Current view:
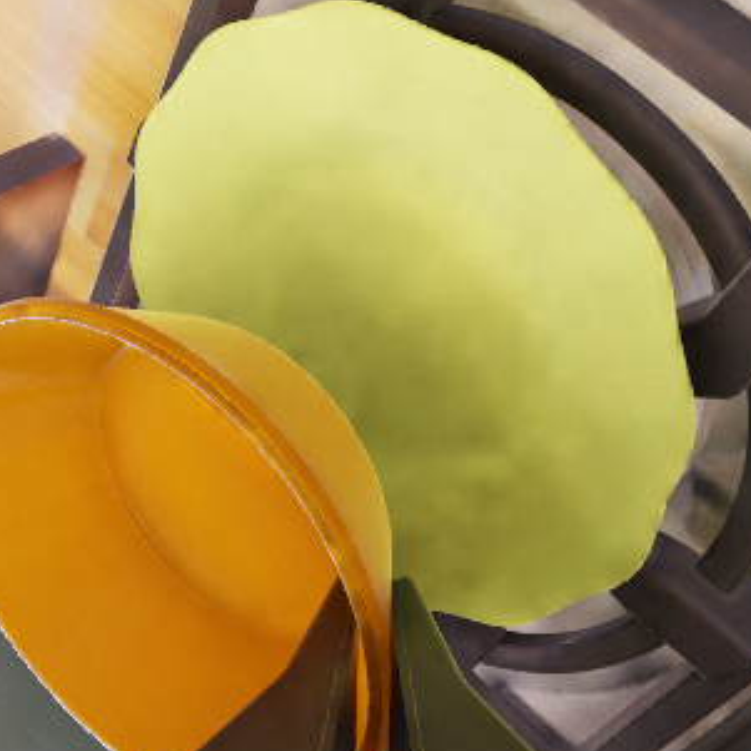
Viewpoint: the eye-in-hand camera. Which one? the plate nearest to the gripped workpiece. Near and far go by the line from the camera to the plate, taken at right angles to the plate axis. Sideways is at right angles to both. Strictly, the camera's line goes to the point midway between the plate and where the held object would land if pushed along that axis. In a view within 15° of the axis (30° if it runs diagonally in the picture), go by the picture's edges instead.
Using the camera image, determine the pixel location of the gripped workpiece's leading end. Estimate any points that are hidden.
(242, 477)

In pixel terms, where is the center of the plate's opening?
(358, 347)

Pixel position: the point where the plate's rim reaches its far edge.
(224, 447)

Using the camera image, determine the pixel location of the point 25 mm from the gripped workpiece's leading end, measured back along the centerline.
(133, 570)

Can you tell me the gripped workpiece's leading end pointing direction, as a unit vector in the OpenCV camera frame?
[0.60, -0.44, 0.67]

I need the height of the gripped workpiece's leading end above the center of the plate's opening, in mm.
20.7 mm

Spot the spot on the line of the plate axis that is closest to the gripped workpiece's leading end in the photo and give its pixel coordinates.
(275, 405)

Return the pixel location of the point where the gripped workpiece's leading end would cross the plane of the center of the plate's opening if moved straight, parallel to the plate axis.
(323, 417)

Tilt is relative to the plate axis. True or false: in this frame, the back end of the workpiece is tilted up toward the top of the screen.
False

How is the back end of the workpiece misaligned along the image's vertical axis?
Tilted down

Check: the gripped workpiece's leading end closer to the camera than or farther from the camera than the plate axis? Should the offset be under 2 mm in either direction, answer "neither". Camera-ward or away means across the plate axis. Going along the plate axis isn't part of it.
Farther

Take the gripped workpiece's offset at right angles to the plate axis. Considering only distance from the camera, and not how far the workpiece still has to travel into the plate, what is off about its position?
It is too far from the camera
